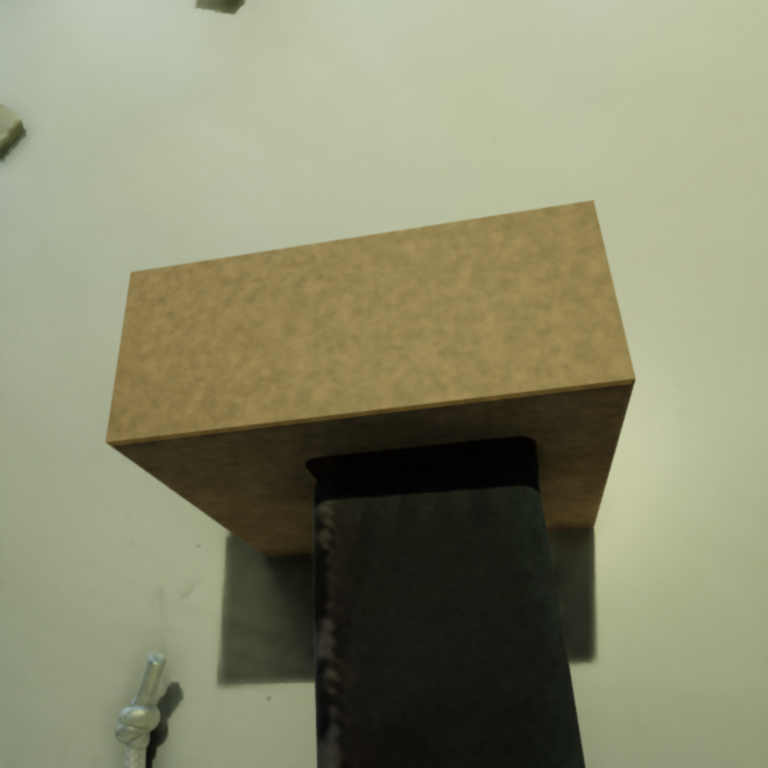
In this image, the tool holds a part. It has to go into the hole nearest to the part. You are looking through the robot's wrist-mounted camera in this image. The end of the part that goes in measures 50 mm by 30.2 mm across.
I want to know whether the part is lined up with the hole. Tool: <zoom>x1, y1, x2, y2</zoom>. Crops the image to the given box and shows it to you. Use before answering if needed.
<zoom>240, 328, 680, 768</zoom>
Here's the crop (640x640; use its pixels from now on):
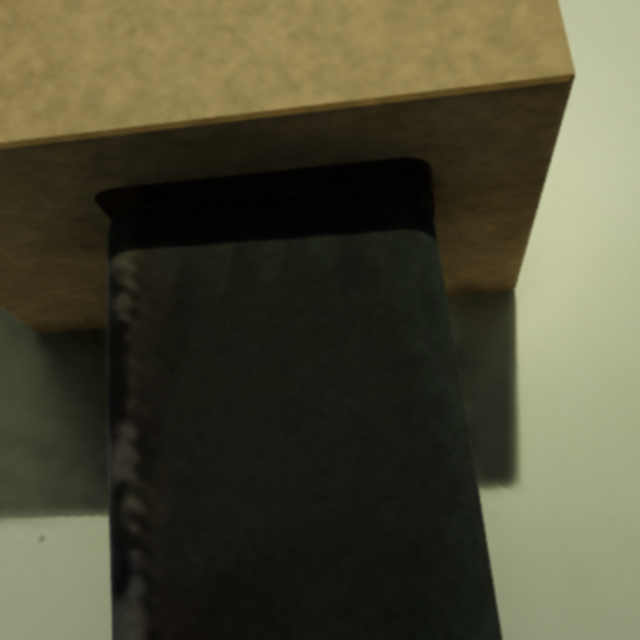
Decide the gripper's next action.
Shift the part 4 mm toward the viewer. Then guide it straight in.
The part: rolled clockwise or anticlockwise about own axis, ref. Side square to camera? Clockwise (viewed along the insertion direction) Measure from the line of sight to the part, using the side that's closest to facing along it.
anticlockwise
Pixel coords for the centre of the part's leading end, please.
[271, 217]
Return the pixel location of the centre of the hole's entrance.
[271, 208]
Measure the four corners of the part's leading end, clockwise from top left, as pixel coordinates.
[110, 203], [418, 169], [415, 229], [148, 256]
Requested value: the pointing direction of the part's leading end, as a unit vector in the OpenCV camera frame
[-0.06, -0.89, 0.45]
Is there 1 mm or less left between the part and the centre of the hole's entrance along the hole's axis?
yes
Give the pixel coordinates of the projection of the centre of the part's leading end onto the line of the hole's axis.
[271, 209]
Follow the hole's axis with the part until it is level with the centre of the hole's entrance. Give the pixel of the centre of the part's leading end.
[271, 216]
